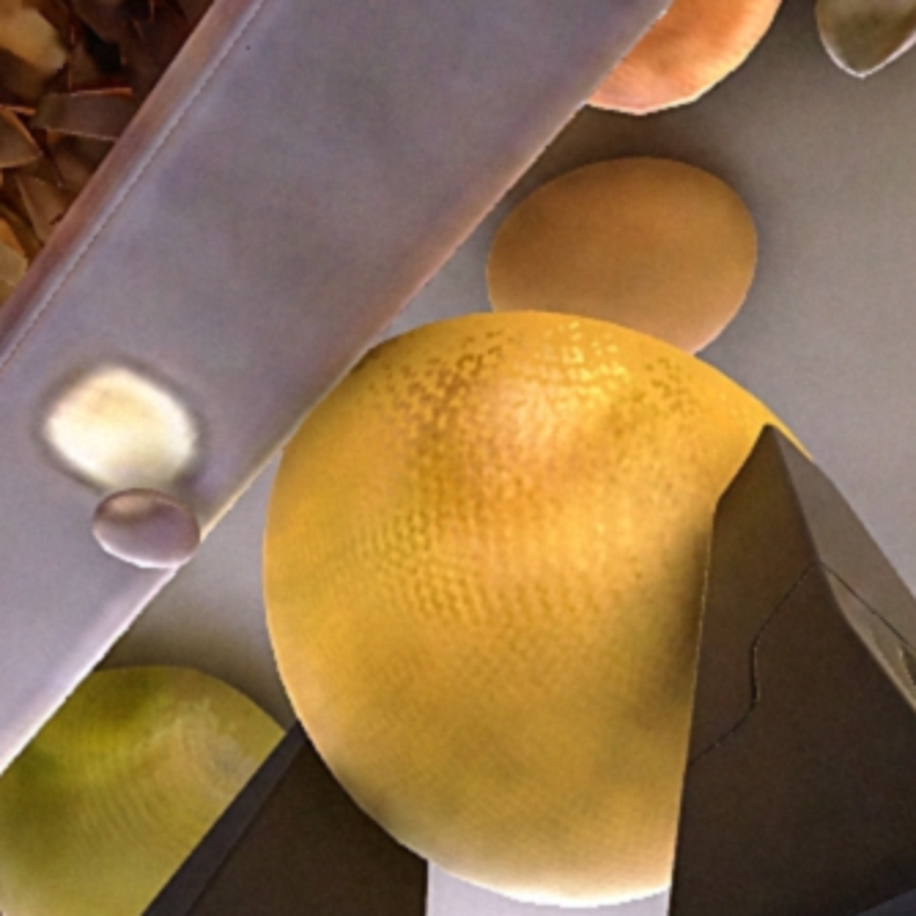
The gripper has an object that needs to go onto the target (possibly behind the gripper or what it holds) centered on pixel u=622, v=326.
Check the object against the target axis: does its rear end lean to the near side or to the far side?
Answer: Near side
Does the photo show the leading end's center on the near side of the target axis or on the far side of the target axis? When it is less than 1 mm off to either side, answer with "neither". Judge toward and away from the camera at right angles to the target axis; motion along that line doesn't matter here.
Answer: Far side
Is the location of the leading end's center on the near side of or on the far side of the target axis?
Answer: Far side
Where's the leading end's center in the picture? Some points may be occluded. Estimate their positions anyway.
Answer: (552, 573)
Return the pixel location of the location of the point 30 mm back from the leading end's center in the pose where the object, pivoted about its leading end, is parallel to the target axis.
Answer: (546, 835)
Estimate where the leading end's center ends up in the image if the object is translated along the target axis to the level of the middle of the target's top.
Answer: (556, 351)
